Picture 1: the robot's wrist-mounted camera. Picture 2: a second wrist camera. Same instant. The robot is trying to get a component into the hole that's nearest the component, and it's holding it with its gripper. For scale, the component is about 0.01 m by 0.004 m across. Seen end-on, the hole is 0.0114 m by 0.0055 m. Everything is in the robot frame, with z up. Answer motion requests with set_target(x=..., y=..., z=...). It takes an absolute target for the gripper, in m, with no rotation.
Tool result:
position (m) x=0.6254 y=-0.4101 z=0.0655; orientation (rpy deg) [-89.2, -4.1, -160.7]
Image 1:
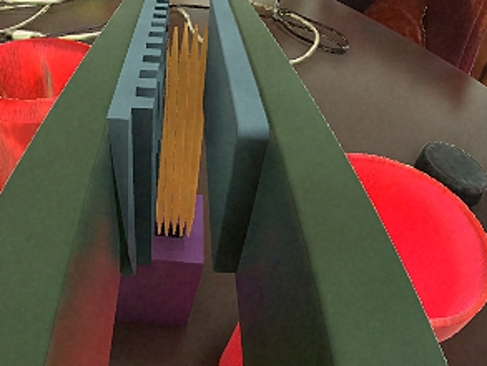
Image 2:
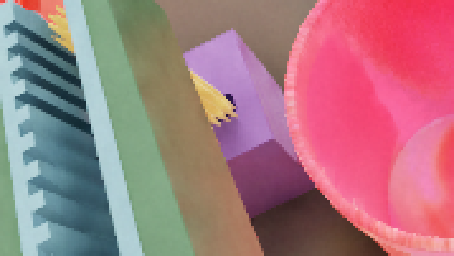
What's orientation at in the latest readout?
[-89.2, -4.1, -160.7]

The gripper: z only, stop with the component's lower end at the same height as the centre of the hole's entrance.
set_target(x=0.6254, y=-0.4101, z=0.0621)

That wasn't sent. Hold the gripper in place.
set_target(x=0.6254, y=-0.4101, z=0.0655)
